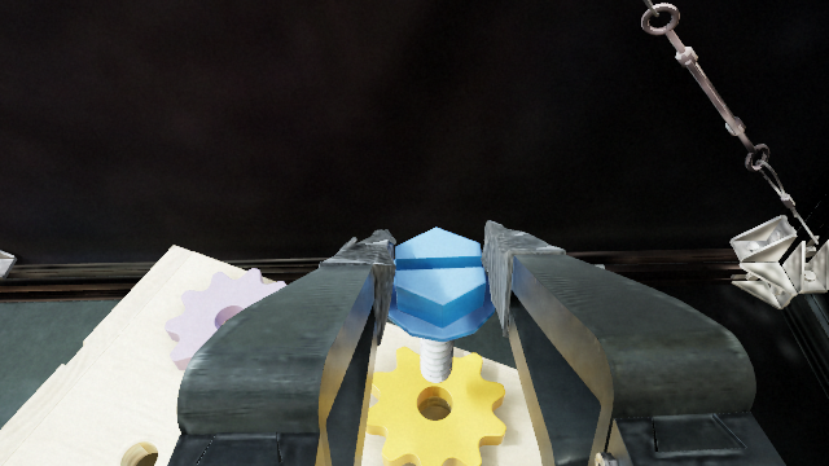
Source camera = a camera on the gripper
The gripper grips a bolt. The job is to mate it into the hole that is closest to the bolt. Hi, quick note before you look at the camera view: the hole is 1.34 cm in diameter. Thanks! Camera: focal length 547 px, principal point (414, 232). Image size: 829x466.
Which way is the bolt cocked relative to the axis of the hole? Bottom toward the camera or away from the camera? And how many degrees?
1° toward
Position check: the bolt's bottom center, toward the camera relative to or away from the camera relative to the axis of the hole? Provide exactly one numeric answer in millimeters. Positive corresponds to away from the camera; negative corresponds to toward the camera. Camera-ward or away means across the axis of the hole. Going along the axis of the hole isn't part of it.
4
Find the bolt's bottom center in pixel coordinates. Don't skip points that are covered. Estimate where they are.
(436, 368)
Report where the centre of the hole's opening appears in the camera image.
(434, 402)
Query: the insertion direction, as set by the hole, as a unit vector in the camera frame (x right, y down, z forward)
[0.01, 0.66, 0.75]
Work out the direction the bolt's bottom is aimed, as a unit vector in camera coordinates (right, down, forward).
[0.02, 0.67, 0.74]
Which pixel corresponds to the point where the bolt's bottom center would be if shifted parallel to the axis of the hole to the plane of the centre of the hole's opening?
(435, 392)
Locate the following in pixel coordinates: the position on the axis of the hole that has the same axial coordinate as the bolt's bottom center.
(436, 379)
